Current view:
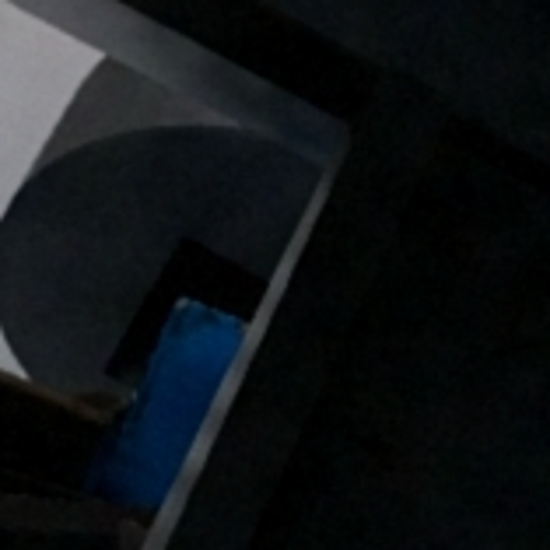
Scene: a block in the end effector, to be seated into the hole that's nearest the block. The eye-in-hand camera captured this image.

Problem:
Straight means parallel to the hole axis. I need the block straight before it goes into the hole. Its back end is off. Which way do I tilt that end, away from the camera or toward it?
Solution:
Toward the camera.
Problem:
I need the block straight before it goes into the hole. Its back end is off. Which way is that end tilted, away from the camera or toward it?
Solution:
Away from the camera.
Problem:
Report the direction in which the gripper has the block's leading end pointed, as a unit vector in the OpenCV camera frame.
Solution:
[0.28, -0.83, 0.48]
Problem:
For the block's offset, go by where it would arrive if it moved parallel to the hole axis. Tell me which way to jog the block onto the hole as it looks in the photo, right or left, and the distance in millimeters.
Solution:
Left, 5.4 millimeters
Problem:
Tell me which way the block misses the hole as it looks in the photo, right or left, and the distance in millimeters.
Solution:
Right, 5.4 millimeters
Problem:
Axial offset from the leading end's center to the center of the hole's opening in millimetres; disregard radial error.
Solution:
9.7 mm
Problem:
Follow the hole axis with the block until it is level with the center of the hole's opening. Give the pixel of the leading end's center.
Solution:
[269, 372]
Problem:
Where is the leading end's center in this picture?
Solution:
[259, 406]
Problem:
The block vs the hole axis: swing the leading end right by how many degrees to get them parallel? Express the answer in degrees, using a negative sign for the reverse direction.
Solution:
-1.3
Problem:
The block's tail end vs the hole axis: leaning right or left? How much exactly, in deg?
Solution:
left, 1.3°
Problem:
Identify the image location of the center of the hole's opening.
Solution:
[245, 367]
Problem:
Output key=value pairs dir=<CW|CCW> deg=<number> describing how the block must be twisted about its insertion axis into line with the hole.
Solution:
dir=CW deg=6.3
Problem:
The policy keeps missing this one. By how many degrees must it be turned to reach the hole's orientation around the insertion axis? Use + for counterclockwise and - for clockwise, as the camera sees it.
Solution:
-6.3°
